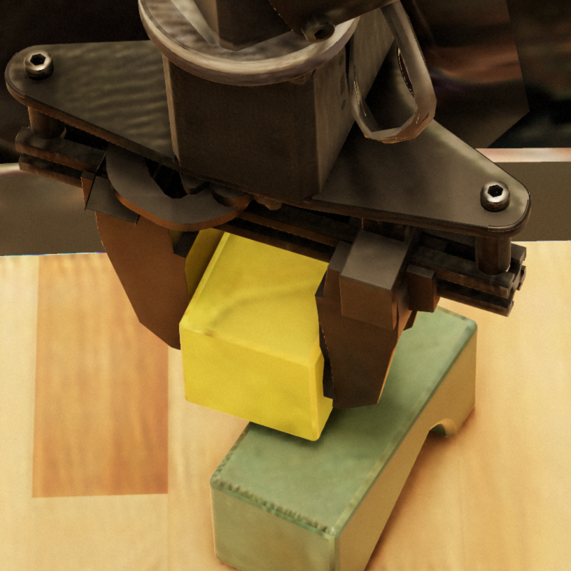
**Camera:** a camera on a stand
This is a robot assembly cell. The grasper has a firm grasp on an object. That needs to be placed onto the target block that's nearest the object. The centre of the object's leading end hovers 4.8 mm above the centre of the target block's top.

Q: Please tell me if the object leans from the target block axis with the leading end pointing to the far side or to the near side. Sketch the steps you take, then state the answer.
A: If it were straight, the object would be seen about 38° from end-on
It's seen about 33° from end-on
Its upper end leans 38 - 33 = 5° to the near side, so its leading end points to the far side
Answer: far side
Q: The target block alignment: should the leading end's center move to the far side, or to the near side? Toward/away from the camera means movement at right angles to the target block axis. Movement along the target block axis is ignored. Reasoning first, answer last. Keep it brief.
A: Leading end at (277, 365), target block at (345, 398)
Gap along the axis ≈ 4.8 mm
Pushed straight on, it lands at (277, 380)
Its miss has a component of 19.9 px to the far side
Scale that way ≈ 3.94 px/mm
Offset = 19.9 / 3.94 = 5.1 mm
Answer: near side
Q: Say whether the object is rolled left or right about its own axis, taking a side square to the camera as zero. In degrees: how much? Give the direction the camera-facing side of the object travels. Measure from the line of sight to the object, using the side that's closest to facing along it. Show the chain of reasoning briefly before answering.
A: Across its leading end, its midline runs from (210, 345) to (344, 386)
Square to the camera, that would run from (205, 371) to (348, 359)
So it's rolled about 26° left
Answer: left, 26°
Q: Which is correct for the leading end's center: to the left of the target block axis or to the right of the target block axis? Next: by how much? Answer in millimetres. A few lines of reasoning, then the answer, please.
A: Leading end at (277, 365), target block at (345, 398)
Gap along the axis ≈ 4.8 mm
Pushed straight on, it lands at (277, 380)
Its miss has a component of 67.1 px left
Scale that way ≈ 4.94 px/mm
Offset = 67.1 / 4.94 = 13.6 mm
Answer: left, 13.6 mm
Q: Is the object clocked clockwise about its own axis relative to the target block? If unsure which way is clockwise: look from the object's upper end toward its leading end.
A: no
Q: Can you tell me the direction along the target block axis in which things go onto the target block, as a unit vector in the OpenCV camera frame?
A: [-0.01, 0.61, 0.79]
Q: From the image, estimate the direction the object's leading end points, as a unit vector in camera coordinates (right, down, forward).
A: [0.01, 0.55, 0.83]
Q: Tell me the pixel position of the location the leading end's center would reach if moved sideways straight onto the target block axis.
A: (345, 383)
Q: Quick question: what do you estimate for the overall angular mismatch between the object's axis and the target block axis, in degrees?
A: 4°
